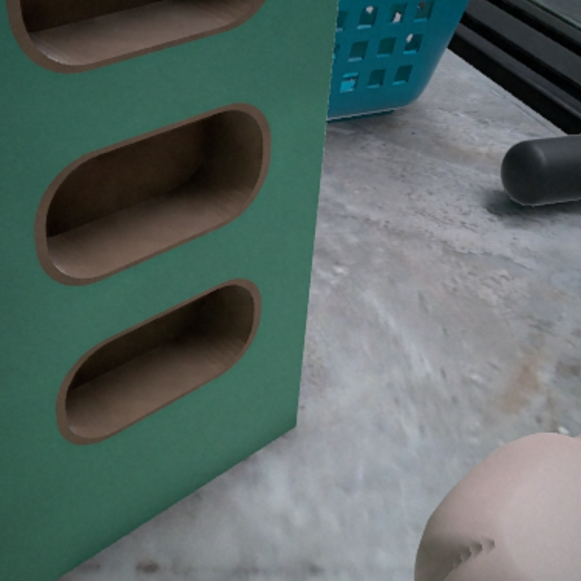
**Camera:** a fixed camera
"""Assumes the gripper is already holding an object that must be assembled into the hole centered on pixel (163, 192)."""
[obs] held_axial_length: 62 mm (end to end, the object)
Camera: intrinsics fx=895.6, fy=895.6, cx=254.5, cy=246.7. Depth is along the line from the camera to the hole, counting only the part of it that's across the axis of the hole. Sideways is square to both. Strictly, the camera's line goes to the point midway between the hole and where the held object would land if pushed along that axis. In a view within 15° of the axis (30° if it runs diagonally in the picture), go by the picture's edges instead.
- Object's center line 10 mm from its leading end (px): (522, 544)
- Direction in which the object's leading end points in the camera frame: [-0.73, -0.38, 0.57]
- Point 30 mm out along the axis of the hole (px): (292, 283)
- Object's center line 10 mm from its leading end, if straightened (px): (516, 551)
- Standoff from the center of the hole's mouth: 61.2 mm
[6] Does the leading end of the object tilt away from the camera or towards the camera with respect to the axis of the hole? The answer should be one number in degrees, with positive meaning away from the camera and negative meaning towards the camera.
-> -1
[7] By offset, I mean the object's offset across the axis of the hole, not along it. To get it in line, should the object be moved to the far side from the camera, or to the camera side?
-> To the camera side, 12.7 mm.
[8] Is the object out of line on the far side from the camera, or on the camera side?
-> On the far side from the camera, 12.7 mm.
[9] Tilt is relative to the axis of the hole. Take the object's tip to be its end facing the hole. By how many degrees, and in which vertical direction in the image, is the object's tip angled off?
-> 6° down
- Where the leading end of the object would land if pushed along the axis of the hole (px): (167, 273)
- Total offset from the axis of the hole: 16.3 mm
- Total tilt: 6°
